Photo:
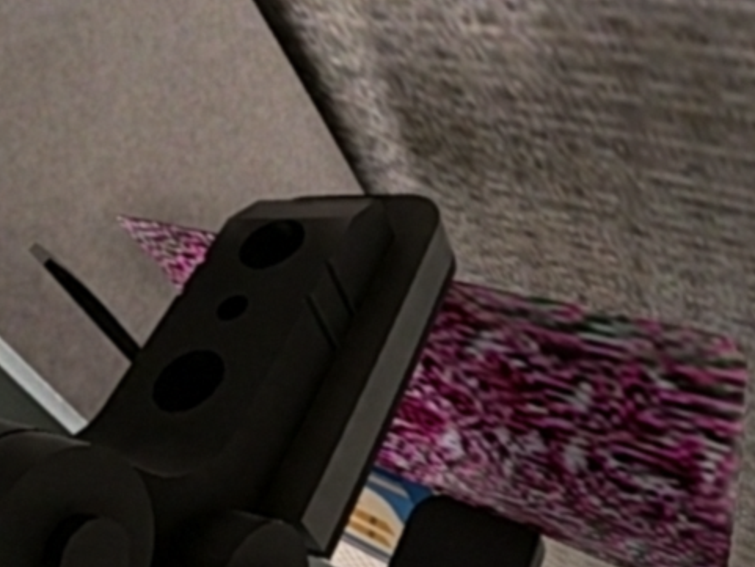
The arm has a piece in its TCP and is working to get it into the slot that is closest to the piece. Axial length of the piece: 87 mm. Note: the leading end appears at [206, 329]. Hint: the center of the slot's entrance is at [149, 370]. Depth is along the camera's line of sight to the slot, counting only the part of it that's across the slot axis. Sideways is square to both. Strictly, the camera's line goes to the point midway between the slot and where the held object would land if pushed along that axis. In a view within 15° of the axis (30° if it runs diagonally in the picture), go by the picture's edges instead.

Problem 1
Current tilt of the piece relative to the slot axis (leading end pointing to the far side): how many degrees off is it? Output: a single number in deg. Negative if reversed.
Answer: -3

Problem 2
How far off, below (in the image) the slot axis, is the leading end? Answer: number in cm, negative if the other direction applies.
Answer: -1.01
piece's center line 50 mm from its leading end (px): [462, 419]
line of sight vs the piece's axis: 44°
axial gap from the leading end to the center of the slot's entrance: 1.08 cm
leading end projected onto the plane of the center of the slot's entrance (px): [169, 316]
